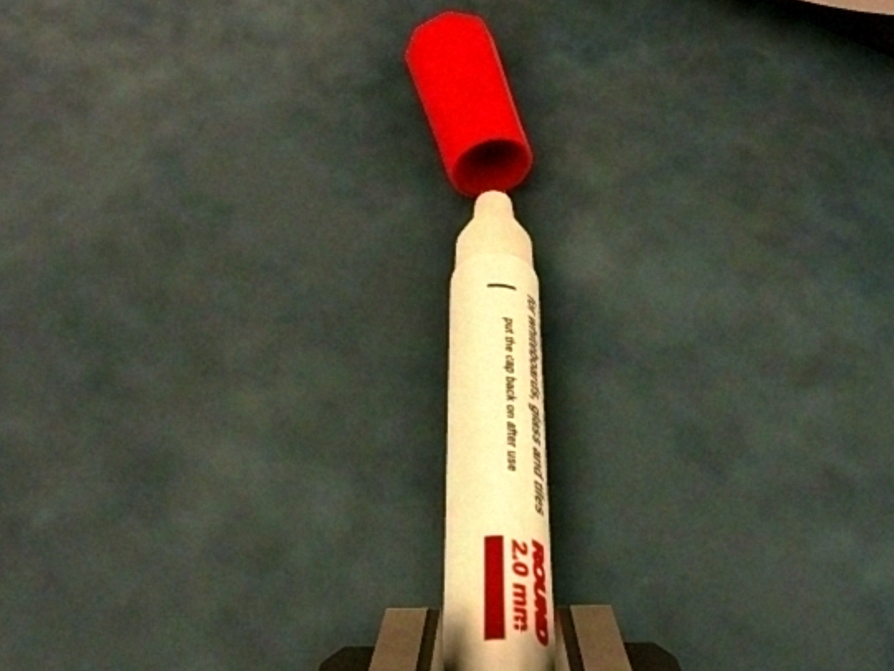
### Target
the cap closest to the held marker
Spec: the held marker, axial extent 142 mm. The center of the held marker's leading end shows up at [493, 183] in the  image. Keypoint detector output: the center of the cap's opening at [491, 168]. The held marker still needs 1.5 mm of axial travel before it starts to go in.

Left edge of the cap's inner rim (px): [455, 180]
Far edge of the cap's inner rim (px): [499, 191]
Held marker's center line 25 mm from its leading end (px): [494, 279]
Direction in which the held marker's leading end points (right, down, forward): [-0.03, -0.78, 0.63]
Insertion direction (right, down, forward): [-0.27, -0.83, 0.48]
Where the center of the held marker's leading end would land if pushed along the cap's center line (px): [491, 177]
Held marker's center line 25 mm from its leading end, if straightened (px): [530, 290]

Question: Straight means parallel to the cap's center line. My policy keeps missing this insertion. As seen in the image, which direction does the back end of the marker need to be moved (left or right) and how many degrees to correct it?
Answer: Right, 12 degrees

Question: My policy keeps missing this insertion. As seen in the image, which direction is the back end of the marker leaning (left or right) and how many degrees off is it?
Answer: Left, 12 degrees

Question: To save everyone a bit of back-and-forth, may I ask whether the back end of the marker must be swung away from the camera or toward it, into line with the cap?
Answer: Away

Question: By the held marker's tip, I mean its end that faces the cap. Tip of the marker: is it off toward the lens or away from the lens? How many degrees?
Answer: Away from the lens, 12°

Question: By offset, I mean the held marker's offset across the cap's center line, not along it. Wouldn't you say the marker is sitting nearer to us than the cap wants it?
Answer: No

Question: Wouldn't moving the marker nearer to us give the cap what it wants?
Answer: Yes
